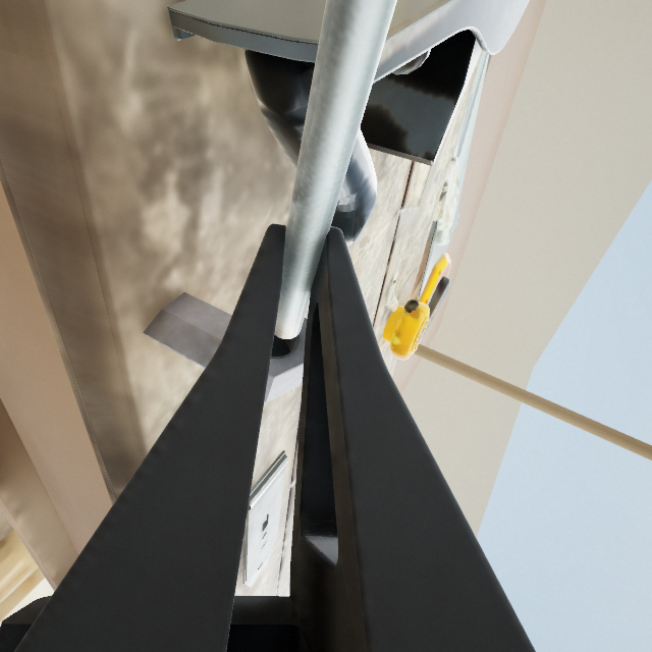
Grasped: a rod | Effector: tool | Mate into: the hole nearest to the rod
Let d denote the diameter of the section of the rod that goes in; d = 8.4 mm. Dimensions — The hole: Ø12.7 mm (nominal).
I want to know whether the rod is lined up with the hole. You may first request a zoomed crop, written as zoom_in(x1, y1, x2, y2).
zoom_in(220, 230, 380, 390)
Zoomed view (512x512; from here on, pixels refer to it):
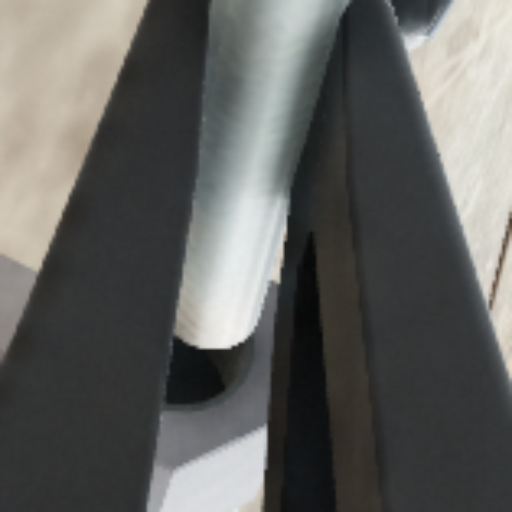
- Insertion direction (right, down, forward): [-0.23, 0.47, 0.86]
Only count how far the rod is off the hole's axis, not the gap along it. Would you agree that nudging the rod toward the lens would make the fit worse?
Yes
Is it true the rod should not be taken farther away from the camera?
No
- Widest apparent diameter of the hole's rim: 139 px
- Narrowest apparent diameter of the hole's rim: 122 px
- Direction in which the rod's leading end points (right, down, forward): [-0.20, 0.52, 0.83]
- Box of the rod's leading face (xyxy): [159, 270, 257, 353]
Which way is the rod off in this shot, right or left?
It's off to the right.
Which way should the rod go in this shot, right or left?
It should go left.
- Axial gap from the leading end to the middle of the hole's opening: 10.2 mm
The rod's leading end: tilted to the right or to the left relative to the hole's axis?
Right
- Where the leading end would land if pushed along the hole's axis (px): (192, 363)
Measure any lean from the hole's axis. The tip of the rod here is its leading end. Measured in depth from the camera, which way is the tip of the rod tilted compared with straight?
Toward the camera
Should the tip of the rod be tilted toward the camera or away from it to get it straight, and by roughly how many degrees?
Away from the camera, 3°
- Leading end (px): (209, 311)
